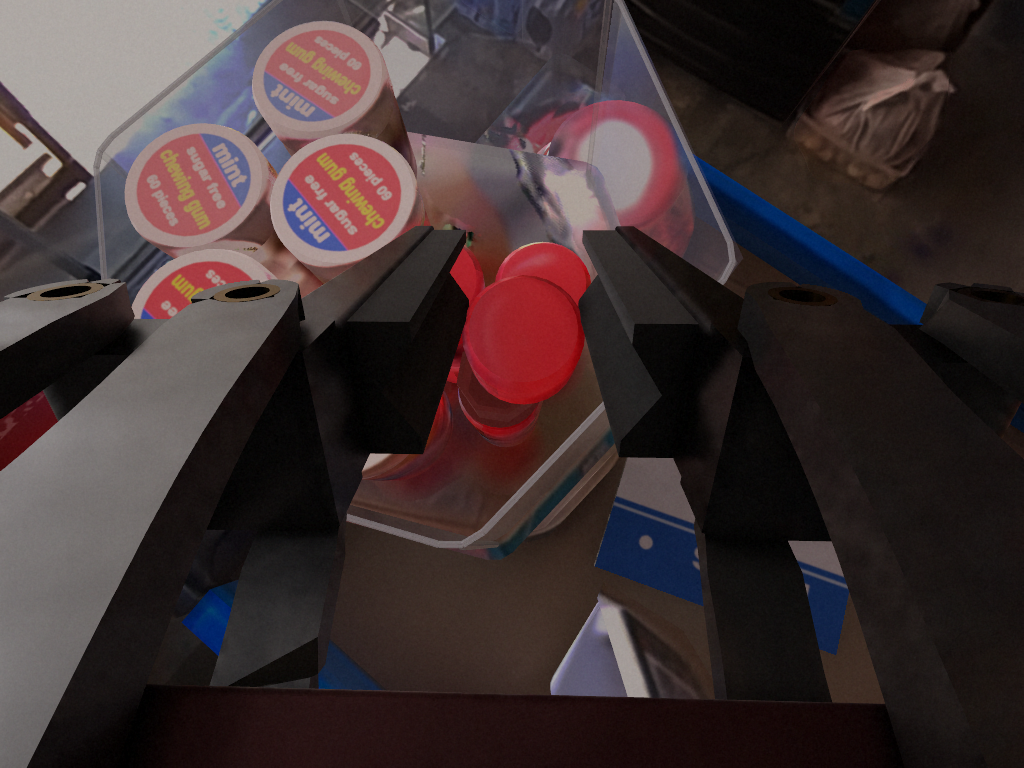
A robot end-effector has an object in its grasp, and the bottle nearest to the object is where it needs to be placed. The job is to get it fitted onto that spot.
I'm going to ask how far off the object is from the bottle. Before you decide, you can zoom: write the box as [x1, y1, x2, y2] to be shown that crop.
[400, 240, 640, 480]
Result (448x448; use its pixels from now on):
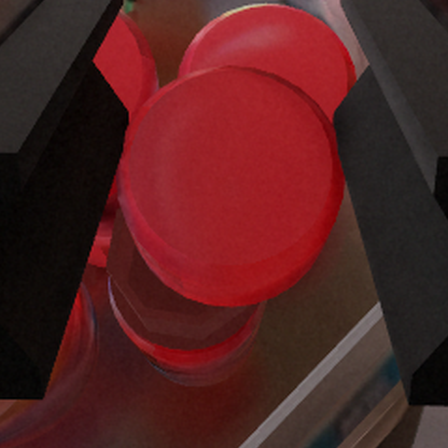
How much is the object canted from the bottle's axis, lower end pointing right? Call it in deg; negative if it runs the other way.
0
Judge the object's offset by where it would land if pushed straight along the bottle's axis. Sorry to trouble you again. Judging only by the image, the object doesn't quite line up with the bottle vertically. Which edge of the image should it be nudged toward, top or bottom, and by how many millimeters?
Bottom, 4.3 mm
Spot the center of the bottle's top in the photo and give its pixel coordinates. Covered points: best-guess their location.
(182, 250)
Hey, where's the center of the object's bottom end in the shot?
(229, 207)
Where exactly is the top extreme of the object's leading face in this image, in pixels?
(229, 112)
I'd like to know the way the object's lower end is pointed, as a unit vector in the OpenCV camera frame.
[0.02, 0.20, 0.98]
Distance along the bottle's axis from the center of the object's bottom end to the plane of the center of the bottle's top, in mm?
Hard to tell from nearly end-on: roughly 0 to 13 mm. A look from the side would help.
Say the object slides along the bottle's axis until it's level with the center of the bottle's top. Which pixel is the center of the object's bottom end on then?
(229, 222)
